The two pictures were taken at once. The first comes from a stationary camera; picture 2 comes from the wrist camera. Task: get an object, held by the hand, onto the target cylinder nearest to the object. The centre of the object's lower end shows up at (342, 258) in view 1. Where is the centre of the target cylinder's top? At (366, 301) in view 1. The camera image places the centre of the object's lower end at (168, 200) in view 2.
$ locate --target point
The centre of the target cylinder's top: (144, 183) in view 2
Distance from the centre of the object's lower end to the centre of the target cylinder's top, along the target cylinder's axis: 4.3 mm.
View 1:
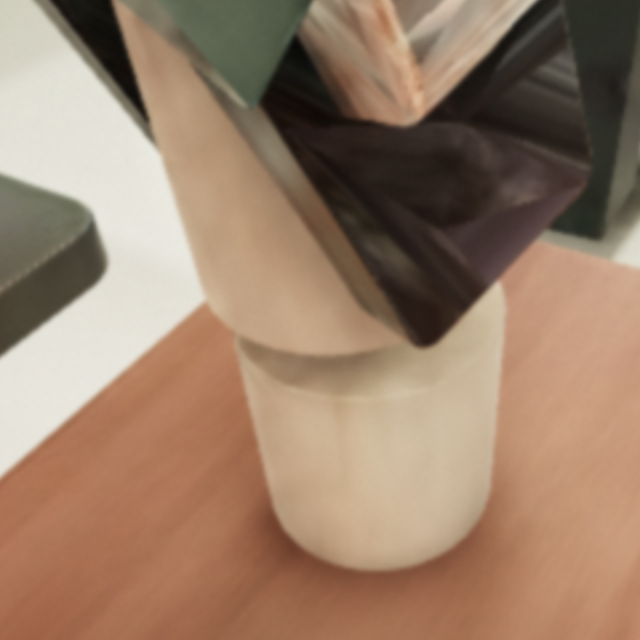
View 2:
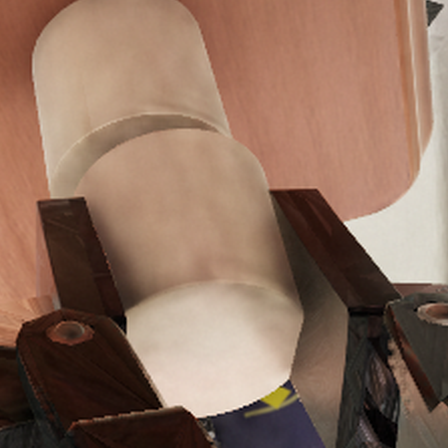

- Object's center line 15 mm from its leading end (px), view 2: (185, 275)
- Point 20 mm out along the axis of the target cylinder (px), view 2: (168, 285)
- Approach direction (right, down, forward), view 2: [-0.08, -0.73, 0.68]
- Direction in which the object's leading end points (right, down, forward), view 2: [-0.06, -0.70, 0.71]
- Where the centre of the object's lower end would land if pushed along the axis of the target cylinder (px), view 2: (162, 179)
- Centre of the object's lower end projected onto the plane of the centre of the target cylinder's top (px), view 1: (346, 292)

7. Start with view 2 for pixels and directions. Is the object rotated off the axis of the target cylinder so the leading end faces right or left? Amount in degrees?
Right, 1 degree

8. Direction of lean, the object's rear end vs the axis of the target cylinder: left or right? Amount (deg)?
Left, 1 degree

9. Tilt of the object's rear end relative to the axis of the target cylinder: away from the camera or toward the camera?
Toward

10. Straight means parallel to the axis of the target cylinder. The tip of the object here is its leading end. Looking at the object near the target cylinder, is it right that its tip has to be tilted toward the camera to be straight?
Yes

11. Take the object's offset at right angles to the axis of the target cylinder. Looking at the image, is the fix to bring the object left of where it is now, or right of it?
The fix is to bring it left.
